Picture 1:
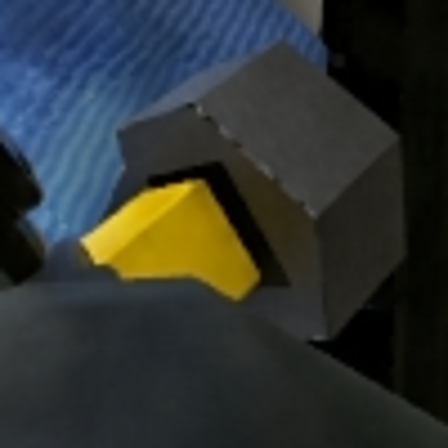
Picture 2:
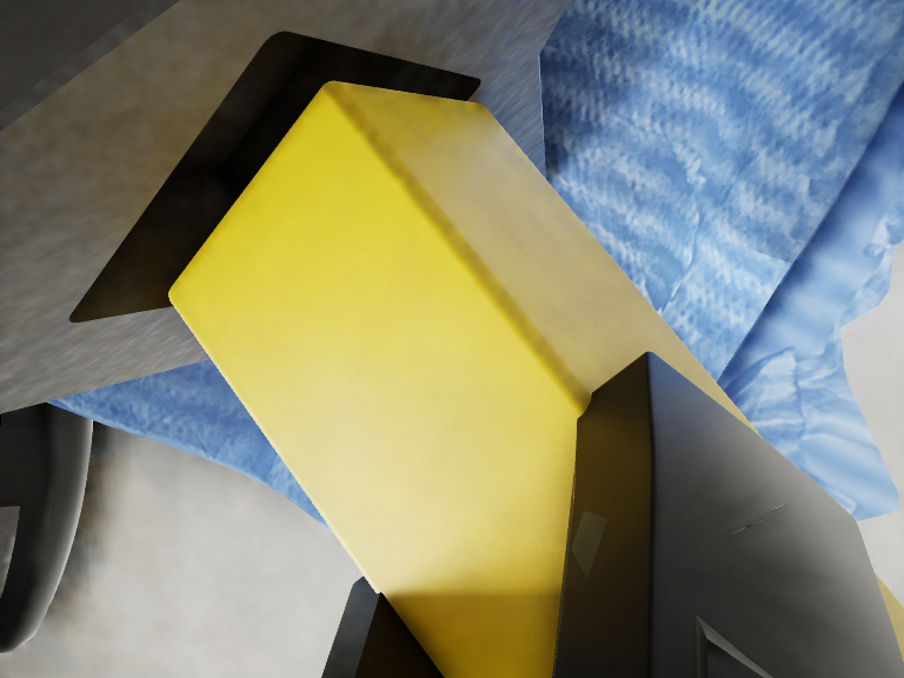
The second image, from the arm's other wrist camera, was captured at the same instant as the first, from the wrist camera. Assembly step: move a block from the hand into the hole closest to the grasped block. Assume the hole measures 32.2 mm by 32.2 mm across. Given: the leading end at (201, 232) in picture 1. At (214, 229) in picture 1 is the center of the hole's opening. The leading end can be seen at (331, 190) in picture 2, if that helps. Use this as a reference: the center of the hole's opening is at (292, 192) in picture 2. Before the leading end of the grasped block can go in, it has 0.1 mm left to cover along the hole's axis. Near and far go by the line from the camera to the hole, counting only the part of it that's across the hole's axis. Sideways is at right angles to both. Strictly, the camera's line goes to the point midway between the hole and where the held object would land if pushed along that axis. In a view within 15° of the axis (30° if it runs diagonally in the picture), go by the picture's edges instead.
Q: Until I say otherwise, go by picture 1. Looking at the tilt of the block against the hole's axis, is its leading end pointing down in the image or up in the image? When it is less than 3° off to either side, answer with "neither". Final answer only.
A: neither
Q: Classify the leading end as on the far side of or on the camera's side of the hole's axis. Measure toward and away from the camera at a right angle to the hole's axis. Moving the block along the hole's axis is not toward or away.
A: Far side
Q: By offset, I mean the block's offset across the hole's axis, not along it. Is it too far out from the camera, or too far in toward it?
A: Too far out from the camera, 5.4 mm.
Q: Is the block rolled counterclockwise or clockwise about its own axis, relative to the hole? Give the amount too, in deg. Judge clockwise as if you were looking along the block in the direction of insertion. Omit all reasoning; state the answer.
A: Counterclockwise, 1°
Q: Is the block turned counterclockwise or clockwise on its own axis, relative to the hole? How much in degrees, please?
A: Counterclockwise, 1°
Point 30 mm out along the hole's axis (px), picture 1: (121, 309)
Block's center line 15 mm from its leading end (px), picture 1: (157, 269)
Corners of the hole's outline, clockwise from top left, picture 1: (144, 178), (220, 160), (294, 287), (209, 289)
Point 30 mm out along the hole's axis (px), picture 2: (490, 455)
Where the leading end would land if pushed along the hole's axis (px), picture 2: (330, 189)
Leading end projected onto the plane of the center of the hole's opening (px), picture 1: (201, 231)
